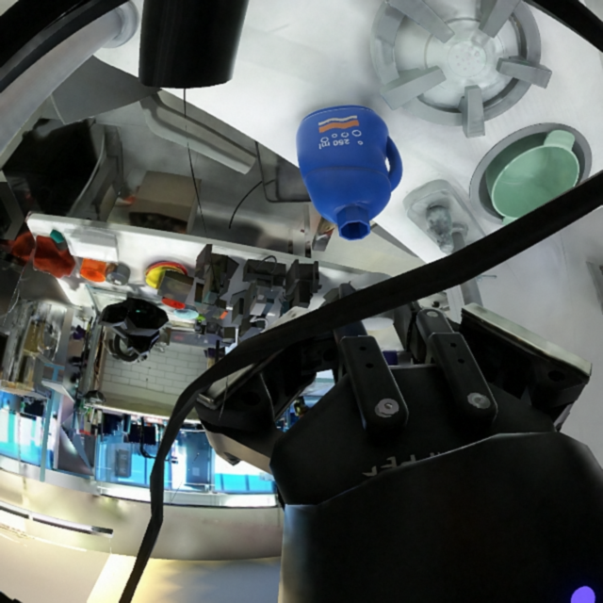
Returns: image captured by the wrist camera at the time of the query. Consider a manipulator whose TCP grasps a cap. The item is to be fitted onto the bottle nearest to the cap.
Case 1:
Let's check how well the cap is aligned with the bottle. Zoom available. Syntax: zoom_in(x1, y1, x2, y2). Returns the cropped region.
zoom_in(280, 180, 440, 340)
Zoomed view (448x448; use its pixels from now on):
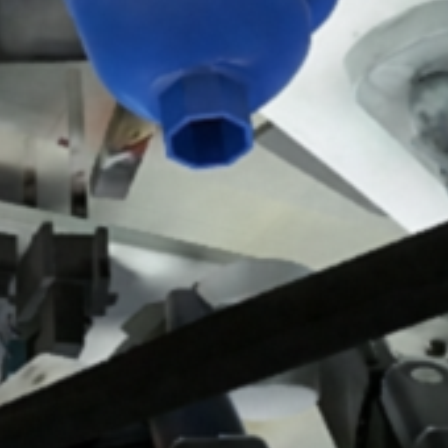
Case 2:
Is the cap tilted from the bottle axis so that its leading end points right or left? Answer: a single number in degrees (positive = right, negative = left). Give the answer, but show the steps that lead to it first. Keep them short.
Leading end at (259, 289)
20 mm back along its center line: (268, 386)
If it were straight, that would be at (271, 385)
The difference has a component of 3.7 px left
At about 5.45 px/mm, that's 3.7 / 5.45 = 0.7 mm
Its back end leans asin(0.7 / 20) = 2° that way, so its leading end points right
Final answer: 2
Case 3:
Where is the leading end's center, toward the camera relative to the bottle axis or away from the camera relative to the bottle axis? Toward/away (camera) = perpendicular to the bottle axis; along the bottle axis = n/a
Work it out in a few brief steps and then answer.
Leading end at (259, 289), bottle at (209, 142)
Gap along the axis ≈ 34.3 mm
Pushed straight on, it lands at (238, 147)
Its miss has a component of 9.1 px away from the camera
Scale that way ≈ 2.87 px/mm
Offset = 9.1 / 2.87 = 3.2 mm
Final answer: away
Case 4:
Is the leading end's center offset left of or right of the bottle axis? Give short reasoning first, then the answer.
Leading end at (259, 289), bottle at (209, 142)
Gap along the axis ≈ 34.3 mm
Pushed straight on, it lands at (238, 147)
Its miss has a component of 28.3 px right
Scale that way ≈ 4.73 px/mm
Offset = 28.3 / 4.73 = 6.0 mm
Final answer: right
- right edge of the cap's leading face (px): (324, 283)
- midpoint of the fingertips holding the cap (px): (255, 328)
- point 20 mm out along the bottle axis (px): (219, 221)
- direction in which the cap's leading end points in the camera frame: [0.02, -0.91, 0.42]
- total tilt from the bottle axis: 2 degrees
